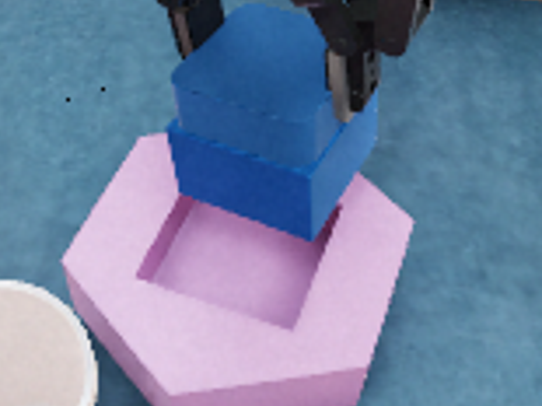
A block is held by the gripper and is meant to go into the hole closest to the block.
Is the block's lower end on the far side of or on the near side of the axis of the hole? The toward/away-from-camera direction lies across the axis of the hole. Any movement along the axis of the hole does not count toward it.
far side

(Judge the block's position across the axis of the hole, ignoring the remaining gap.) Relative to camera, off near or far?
Far

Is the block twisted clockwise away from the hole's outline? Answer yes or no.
Yes

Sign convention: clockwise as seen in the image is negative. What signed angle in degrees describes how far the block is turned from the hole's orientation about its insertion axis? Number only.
-8

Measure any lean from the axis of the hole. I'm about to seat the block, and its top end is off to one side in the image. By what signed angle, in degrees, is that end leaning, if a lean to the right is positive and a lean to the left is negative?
-7°

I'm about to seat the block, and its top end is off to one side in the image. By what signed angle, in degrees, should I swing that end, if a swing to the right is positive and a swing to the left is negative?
7°

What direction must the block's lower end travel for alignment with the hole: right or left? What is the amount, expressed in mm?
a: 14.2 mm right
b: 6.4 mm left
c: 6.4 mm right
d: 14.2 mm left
d

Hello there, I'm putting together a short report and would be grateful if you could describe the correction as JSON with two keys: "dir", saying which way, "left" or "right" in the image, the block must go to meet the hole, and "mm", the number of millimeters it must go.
{"dir": "left", "mm": 14.2}

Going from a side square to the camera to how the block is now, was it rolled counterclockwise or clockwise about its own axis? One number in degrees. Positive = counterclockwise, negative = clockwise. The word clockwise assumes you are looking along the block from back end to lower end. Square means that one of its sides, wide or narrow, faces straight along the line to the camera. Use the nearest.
-31
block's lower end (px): x=279, y=166
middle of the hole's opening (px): x=242, y=239
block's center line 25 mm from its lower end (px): x=276, y=124
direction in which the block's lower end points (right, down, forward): [-0.03, 0.66, 0.75]
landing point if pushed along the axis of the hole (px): x=277, y=189
